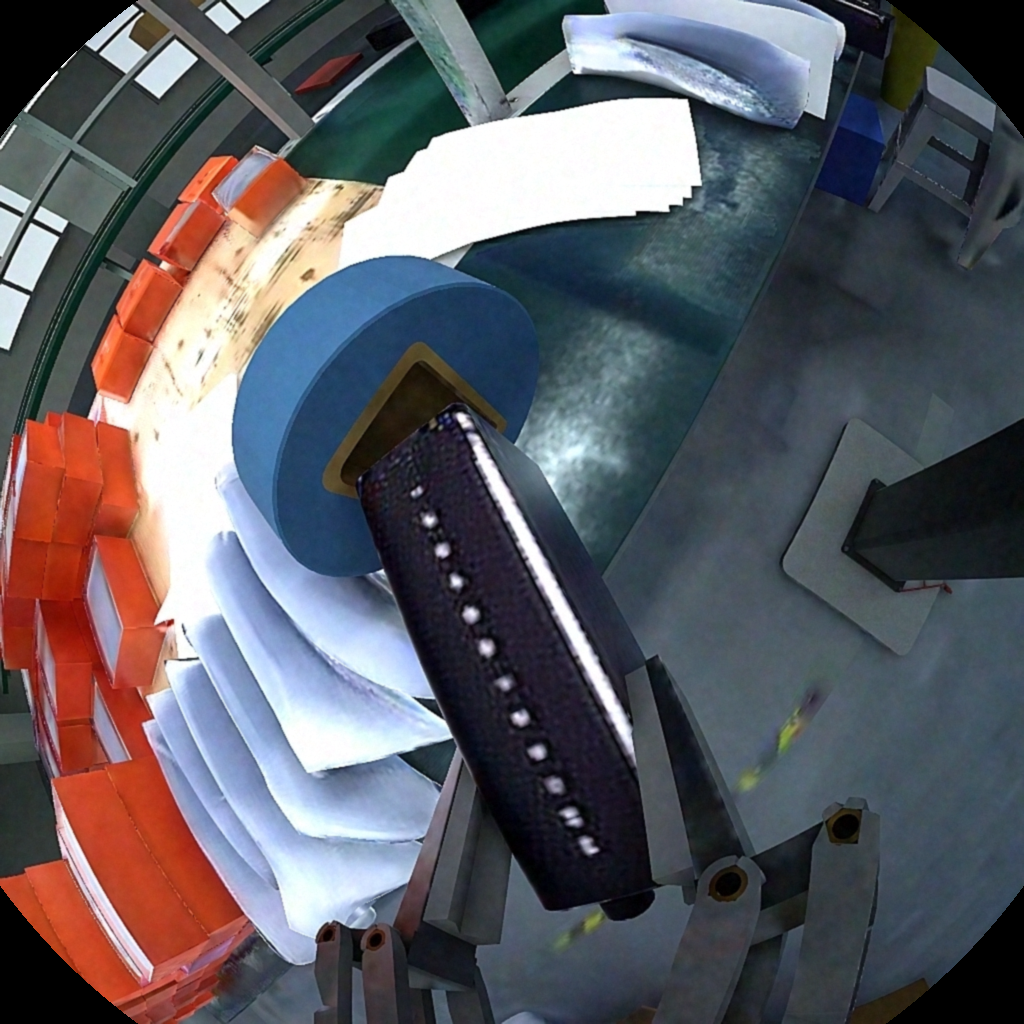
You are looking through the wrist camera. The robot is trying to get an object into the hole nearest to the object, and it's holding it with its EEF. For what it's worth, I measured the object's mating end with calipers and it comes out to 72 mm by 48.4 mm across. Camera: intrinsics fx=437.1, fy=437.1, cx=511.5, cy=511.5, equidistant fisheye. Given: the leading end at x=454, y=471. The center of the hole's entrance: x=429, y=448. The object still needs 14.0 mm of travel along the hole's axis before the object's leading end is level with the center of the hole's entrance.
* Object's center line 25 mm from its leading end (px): x=480, y=526
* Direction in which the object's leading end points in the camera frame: [-0.43, -0.82, 0.38]
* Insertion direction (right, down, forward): [-0.73, -0.59, 0.34]
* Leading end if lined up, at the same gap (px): x=452, y=467
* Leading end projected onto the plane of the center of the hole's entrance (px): x=430, y=452
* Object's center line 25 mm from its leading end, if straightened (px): x=501, y=509

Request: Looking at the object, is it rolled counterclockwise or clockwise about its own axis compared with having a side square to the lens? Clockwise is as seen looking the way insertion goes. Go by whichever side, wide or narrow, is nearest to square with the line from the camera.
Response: Counterclockwise

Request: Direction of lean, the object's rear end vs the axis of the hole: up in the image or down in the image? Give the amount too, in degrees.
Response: Down, 22°

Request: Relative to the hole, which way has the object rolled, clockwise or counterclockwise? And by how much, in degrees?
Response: Counterclockwise, 1°

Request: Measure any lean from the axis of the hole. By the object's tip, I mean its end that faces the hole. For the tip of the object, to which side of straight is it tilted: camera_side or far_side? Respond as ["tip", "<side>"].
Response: ["tip", "far_side"]

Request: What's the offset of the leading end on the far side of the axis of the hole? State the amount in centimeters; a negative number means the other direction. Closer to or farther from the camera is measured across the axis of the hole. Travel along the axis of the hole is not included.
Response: +0.3

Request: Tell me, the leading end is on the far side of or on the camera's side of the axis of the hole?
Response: Far side
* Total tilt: 22°
